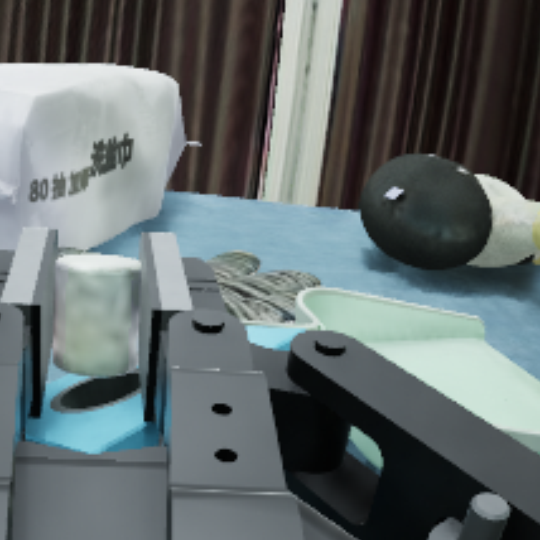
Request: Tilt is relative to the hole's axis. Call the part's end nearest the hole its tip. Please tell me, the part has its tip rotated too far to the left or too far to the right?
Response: Too far to the left.
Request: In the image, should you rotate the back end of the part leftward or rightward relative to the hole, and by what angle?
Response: Leftward, 18°
